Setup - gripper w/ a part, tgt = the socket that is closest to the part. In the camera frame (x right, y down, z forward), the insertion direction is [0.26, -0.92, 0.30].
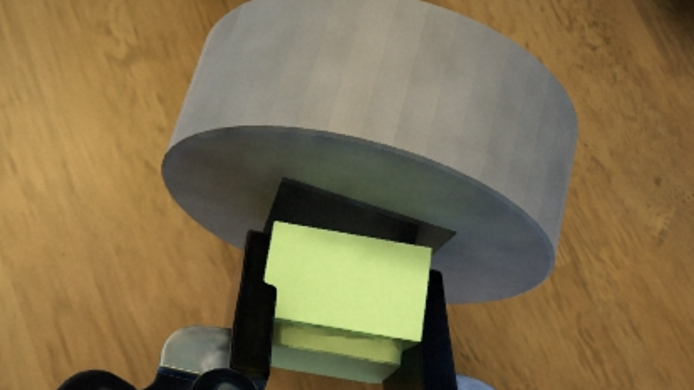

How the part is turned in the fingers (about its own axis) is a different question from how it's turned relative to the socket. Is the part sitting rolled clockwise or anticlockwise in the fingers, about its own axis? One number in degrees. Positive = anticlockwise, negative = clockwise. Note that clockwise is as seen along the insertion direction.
+8
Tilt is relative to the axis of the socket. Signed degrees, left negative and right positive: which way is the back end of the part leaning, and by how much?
+6°
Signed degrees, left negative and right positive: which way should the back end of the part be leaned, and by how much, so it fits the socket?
-6°
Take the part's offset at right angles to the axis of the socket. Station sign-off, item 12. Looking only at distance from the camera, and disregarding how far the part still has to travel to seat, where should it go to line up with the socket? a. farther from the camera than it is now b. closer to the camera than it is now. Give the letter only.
a
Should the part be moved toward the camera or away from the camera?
away from the camera
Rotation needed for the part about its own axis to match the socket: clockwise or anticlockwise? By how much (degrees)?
clockwise, 5°
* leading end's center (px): (344, 257)
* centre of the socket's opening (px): (351, 232)
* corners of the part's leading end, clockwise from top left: (274, 220), (432, 247), (402, 288), (269, 265)
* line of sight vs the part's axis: 72°
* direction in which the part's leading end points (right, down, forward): [0.15, -0.95, 0.28]
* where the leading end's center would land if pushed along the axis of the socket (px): (352, 228)
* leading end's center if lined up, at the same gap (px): (343, 261)
